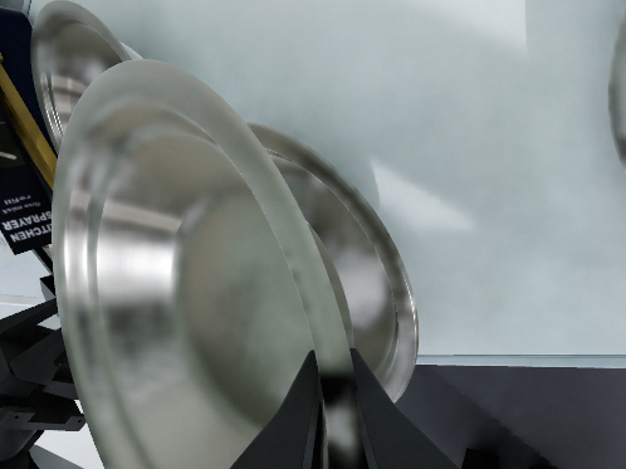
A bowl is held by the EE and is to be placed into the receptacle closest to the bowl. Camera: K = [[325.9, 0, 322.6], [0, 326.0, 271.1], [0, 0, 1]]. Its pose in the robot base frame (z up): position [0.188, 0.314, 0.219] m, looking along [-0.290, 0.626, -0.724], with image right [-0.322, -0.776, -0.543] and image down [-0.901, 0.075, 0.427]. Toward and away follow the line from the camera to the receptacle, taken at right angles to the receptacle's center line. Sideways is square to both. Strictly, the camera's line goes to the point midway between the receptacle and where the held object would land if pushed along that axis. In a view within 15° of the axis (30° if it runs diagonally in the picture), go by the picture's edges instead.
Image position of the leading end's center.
(248, 319)
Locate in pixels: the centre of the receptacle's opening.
(258, 297)
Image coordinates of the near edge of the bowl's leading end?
(331, 266)
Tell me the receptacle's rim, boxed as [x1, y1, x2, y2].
[160, 138, 402, 416]
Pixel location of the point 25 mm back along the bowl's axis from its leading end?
(214, 330)
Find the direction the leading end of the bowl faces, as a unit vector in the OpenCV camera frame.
[0.61, -0.14, 0.78]
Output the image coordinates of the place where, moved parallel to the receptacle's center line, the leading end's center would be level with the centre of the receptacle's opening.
(284, 292)
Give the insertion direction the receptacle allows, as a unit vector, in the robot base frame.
[0.00, 0.00, -1.00]
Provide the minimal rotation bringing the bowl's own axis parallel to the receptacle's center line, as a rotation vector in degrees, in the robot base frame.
[0, -17, 0]
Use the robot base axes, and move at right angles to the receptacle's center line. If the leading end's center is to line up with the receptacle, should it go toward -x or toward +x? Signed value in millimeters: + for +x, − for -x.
-3.6
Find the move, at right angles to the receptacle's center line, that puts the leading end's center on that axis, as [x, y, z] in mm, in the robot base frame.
[-3.6, 30.8, 0.0]
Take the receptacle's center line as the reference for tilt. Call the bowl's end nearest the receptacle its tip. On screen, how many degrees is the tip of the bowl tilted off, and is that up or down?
16°, down
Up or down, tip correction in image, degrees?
Up 16°
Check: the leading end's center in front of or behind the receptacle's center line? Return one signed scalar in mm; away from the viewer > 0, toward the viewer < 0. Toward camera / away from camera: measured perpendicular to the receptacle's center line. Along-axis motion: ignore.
-29.9
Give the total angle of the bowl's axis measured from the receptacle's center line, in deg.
17
